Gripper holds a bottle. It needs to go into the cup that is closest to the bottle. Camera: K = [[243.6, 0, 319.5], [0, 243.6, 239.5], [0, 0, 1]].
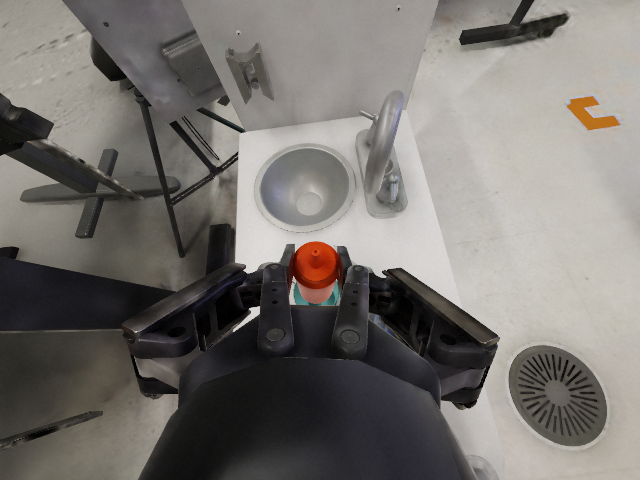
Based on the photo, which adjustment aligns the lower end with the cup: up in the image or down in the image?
down
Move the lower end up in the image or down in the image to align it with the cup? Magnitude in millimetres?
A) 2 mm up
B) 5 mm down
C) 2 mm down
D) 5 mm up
B
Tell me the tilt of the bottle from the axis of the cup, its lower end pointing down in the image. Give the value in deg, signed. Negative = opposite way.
2
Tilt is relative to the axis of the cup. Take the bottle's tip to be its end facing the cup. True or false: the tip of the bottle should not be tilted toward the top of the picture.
False
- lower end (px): [316, 286]
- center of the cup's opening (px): [316, 291]
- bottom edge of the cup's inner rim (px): [316, 315]
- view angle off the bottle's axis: 11 degrees
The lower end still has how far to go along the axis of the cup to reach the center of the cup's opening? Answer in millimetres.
Hard to tell when looking along the axis: probably 0 to 7 mm. A side view would settle it.
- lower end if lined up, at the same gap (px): [315, 291]
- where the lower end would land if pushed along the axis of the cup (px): [316, 287]
